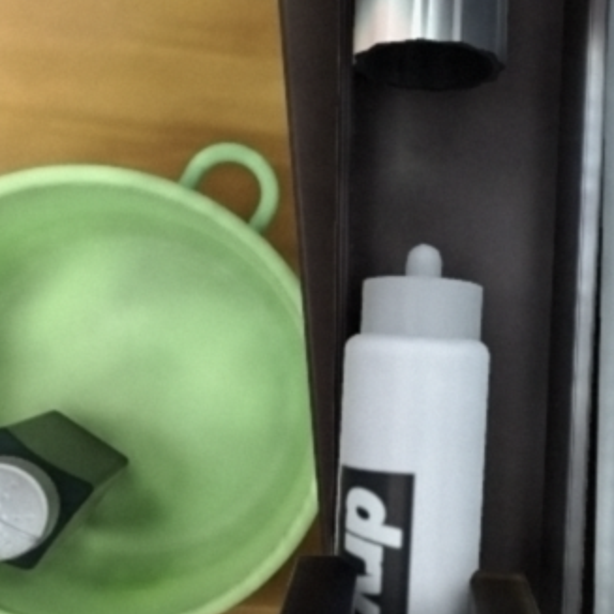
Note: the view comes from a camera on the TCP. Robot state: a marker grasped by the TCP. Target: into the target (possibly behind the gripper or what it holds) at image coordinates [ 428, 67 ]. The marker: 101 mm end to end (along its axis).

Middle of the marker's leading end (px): (425, 244)
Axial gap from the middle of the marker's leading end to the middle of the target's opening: 2.12 cm
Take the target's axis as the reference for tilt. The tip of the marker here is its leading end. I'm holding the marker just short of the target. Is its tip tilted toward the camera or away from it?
Away from the camera.
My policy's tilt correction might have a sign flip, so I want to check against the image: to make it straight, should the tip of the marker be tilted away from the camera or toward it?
The tip should be tilted toward the camera.
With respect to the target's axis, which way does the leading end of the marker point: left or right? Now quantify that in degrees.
1 degree right
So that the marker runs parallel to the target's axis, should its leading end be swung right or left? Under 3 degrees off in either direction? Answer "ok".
ok
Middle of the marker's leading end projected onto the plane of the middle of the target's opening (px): (431, 62)
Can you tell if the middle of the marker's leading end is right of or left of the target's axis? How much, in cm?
0.03 cm right
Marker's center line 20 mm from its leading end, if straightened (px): (420, 408)
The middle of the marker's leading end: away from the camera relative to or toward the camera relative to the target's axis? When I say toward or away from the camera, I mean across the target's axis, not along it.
Toward
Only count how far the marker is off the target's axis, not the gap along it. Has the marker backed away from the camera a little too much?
No
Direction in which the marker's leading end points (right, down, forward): [0.05, -1.00, -0.01]
